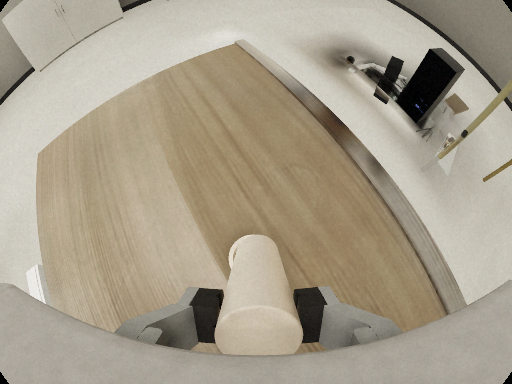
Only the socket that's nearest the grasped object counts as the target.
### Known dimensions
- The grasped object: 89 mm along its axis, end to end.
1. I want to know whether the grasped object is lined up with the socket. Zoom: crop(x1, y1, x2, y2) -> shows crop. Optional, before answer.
crop(110, 84, 410, 384)
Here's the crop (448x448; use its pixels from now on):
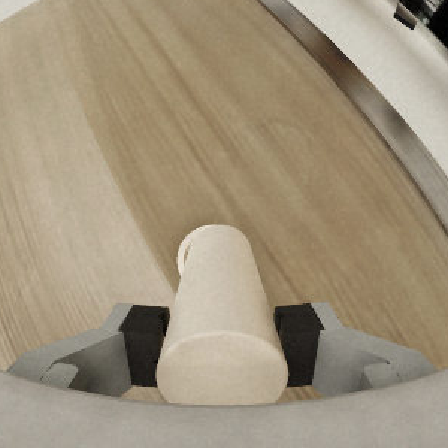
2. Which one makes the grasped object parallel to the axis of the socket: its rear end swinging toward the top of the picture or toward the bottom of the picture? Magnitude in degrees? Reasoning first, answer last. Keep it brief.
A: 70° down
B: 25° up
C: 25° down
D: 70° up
Lower end at (220, 254)
50 mm back along its center line: (220, 305)
If it were straight, that would be at (221, 240)
The difference has a component of 65.3 px toward the bottom of the picture
At about 3.06 px/mm, that's 65.3 / 3.06 = 21.3 mm
Its rear end leans asin(21.3 / 50) = 25° that way, so its lower end points toward the top of the picture
Answer: B
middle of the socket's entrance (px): (213, 260)
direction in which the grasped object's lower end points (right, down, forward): [0.01, -0.06, 1.00]
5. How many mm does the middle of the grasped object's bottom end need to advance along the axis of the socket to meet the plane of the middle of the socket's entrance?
Can't tell exactly from nearly end-on: roughly 20 to 39 mm. A look from the side would help.
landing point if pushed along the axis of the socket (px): (219, 258)
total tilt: 25°
